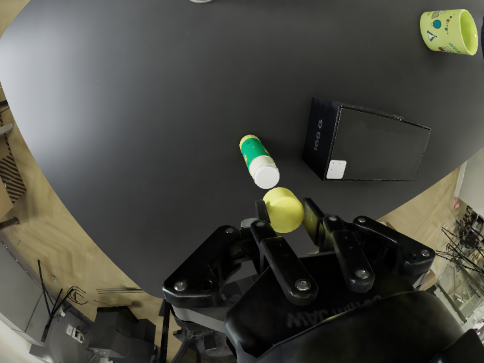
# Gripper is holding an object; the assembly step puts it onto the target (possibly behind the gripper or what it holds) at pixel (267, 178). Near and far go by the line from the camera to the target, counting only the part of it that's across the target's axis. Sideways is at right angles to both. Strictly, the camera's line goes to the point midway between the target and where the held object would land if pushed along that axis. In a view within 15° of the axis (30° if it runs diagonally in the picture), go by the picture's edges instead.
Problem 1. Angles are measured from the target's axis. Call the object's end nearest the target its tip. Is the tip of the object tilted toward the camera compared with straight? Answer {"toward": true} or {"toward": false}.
{"toward": false}

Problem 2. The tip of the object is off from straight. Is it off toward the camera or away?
away

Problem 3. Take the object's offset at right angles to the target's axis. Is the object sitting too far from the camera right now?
Yes

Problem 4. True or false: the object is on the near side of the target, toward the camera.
False

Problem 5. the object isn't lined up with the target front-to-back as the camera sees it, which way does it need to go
forward, toward the camera
